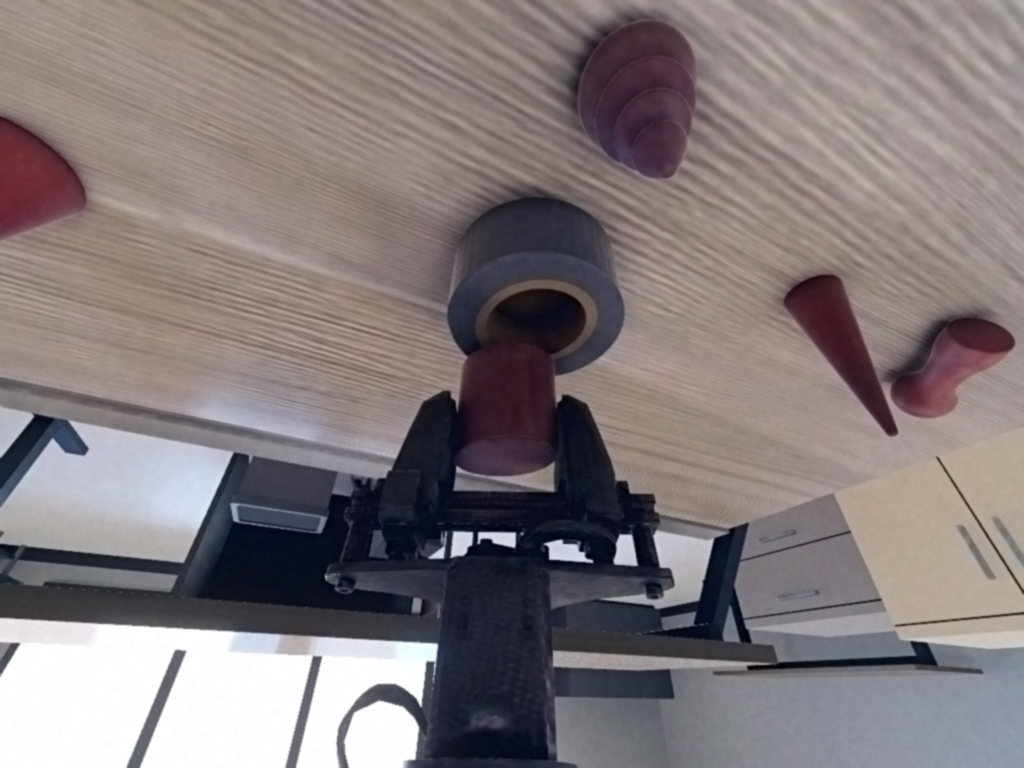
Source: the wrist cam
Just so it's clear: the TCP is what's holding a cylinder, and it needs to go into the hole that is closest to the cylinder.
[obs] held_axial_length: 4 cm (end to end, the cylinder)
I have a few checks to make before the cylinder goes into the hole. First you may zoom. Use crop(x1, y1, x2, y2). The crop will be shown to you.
crop(400, 210, 680, 490)
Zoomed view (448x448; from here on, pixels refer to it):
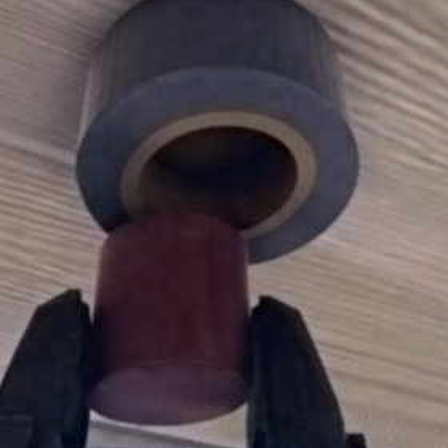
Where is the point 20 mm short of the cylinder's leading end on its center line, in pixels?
(170, 322)
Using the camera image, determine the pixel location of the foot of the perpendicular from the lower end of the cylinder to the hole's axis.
(216, 210)
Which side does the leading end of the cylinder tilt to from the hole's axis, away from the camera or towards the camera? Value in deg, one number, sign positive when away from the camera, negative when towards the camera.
-4
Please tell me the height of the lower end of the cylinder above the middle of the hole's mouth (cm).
0.8
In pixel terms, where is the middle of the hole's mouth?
(215, 186)
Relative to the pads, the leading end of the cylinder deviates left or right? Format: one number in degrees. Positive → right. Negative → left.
0
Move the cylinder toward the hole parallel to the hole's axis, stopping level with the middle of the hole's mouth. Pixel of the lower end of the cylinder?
(172, 232)
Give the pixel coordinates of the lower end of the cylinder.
(171, 256)
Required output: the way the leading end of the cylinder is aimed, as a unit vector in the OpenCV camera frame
[0.02, -0.85, 0.53]
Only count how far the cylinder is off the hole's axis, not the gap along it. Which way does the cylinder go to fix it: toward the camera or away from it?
Toward the camera, 18 mm.
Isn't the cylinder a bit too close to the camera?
No
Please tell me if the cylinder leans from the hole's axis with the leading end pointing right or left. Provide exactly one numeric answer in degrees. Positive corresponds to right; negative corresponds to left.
0
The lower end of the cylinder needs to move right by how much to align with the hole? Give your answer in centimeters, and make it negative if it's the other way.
+1.1
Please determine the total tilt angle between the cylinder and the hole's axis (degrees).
4
